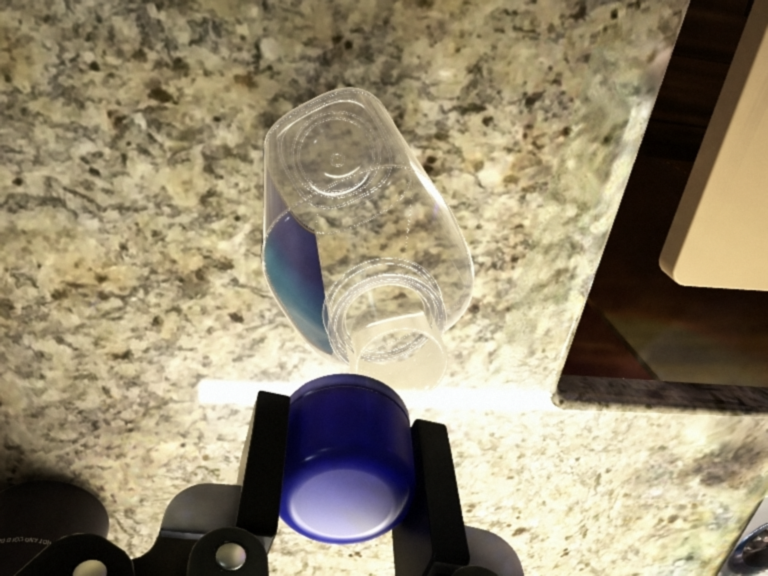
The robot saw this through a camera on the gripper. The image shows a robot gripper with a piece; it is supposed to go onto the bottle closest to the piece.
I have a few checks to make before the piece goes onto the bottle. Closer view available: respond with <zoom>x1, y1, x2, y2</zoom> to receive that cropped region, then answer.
<zoom>110, 156, 530, 576</zoom>
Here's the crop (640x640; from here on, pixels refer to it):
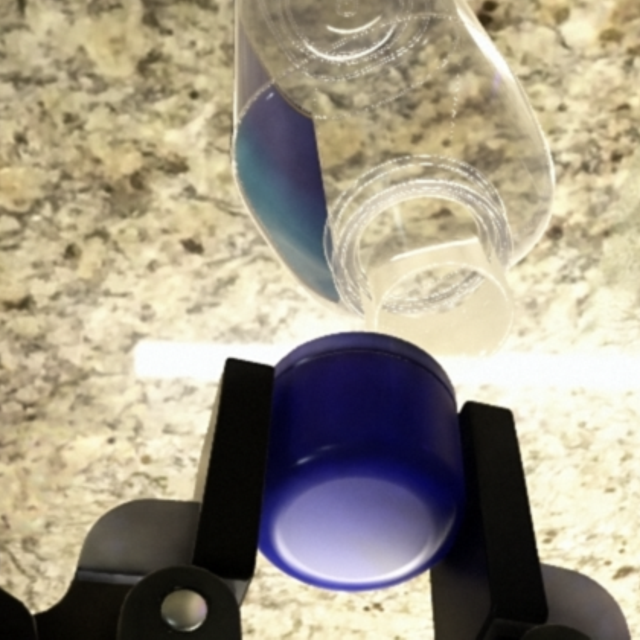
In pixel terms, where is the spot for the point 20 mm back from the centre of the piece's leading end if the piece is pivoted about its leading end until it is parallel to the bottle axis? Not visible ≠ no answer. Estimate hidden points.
(372, 506)
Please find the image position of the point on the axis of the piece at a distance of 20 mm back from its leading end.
(356, 510)
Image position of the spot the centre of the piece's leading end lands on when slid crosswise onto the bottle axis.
(459, 376)
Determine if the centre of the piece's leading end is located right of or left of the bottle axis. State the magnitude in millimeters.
left, 16.4 mm
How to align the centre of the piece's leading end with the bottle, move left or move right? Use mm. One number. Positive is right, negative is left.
16.4
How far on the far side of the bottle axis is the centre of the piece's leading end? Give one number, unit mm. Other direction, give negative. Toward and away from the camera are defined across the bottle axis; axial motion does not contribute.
1.5
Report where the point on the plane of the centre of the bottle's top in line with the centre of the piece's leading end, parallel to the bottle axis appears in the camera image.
(348, 350)
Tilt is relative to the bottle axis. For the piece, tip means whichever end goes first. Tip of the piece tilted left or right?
Right
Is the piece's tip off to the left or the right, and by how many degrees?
The right, 6°
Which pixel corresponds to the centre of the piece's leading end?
(357, 408)
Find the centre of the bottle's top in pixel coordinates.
(442, 321)
